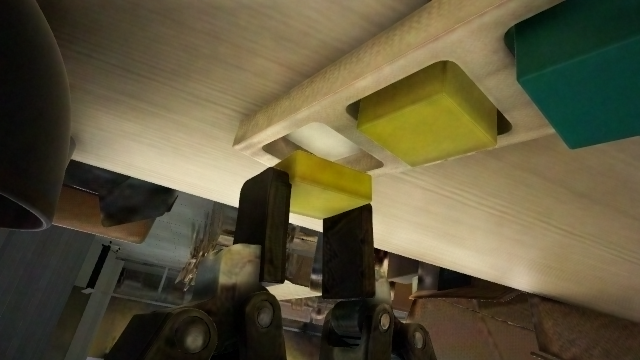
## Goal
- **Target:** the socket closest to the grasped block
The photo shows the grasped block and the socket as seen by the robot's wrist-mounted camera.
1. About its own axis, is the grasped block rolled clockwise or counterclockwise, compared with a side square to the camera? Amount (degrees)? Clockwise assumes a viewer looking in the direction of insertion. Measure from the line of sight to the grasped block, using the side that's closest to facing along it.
32.8° clockwise
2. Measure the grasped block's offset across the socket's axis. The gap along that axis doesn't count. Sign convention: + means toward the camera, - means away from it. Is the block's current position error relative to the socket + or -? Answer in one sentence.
The error is +.
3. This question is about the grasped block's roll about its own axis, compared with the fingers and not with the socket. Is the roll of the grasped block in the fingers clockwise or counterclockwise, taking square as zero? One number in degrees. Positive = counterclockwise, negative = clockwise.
+5.3
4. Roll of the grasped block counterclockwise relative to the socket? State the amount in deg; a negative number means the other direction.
+6.3
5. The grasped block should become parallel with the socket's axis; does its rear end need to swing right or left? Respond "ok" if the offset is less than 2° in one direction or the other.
Left
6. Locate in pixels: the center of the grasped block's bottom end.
[311, 175]
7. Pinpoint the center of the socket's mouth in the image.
[321, 156]
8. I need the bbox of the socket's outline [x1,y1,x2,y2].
[258, 119, 388, 183]
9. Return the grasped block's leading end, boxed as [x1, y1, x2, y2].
[253, 147, 373, 196]
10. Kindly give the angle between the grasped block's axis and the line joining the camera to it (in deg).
67.0
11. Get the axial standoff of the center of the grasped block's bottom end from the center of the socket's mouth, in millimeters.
14.5
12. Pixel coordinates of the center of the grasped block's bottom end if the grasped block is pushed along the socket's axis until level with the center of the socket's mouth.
[318, 142]
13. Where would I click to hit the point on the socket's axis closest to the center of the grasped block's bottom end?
[315, 188]
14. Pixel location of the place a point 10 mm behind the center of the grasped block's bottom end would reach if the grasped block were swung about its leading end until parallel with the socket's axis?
[306, 200]
